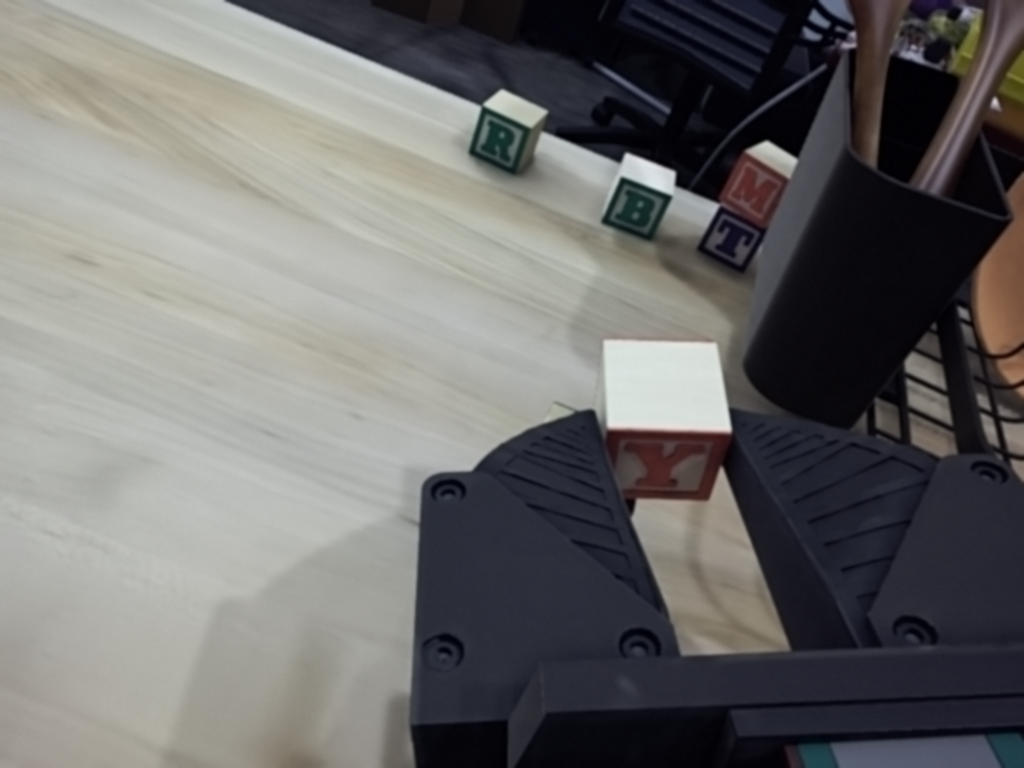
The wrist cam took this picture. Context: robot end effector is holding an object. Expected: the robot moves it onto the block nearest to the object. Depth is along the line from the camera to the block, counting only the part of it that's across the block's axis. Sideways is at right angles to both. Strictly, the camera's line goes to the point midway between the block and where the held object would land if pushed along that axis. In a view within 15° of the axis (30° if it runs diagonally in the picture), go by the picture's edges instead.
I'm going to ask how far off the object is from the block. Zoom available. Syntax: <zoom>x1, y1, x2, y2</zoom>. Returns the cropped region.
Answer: <zoom>470, 330, 840, 700</zoom>
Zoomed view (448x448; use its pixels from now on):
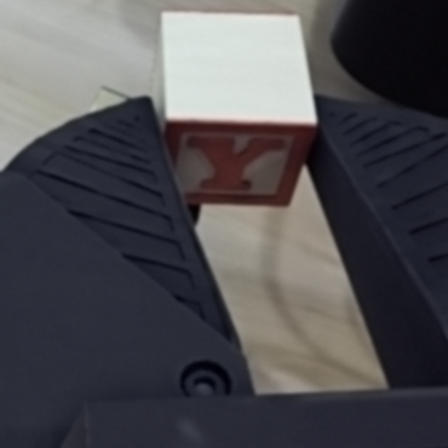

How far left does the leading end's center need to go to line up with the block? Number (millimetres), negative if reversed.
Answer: 13.0

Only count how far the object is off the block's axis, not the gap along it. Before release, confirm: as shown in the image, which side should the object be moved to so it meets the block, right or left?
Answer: Left

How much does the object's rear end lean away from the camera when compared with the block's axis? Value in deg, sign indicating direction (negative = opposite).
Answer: -14

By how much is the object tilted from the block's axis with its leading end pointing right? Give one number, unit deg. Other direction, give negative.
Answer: 12

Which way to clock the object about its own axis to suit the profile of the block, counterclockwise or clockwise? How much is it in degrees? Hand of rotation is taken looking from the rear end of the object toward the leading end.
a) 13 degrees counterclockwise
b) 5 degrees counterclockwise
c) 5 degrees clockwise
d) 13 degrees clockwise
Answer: d

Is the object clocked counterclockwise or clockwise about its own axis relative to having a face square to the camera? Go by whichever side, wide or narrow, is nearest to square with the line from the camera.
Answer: Counterclockwise

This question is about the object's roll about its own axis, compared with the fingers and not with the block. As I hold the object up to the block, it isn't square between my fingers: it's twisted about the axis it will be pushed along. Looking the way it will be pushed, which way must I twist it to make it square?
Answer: Counterclockwise

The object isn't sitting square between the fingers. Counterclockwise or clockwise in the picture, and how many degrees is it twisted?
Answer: Clockwise, 5°

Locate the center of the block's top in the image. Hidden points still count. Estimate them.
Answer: (148, 150)

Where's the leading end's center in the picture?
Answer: (216, 148)

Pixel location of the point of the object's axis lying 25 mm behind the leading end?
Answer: (232, 77)

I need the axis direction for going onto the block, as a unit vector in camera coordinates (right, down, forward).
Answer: [-0.29, 0.70, 0.65]

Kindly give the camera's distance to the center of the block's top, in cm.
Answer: 22.9 cm

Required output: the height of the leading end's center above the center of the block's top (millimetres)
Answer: 7.1 mm

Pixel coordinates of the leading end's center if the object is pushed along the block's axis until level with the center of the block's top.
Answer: (204, 168)

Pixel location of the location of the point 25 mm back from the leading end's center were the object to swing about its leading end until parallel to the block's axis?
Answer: (264, 70)
